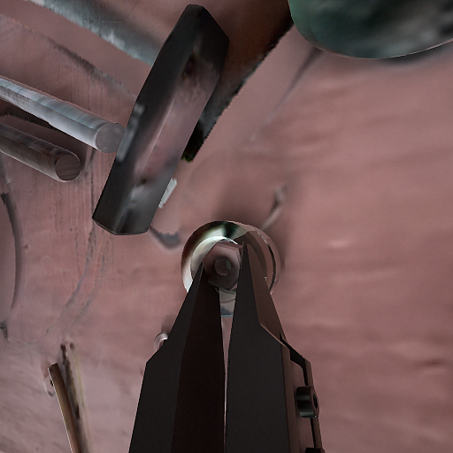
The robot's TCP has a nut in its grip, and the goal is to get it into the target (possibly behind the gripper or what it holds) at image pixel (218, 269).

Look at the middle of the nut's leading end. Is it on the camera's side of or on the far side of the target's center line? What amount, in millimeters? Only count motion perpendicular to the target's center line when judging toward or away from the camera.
9.9 mm to the camera's side
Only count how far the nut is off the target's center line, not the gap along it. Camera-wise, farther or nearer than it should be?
Nearer
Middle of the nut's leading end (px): (234, 263)
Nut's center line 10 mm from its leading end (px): (221, 266)
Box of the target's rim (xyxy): [191, 236, 249, 302]
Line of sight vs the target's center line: 29°
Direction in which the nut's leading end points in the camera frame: [0.44, 0.02, 0.90]
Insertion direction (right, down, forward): [0.44, 0.00, 0.90]
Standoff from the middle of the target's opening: 5.4 mm
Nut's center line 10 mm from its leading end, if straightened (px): (221, 267)
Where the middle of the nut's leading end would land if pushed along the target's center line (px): (240, 261)
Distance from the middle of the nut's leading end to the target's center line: 10.0 mm
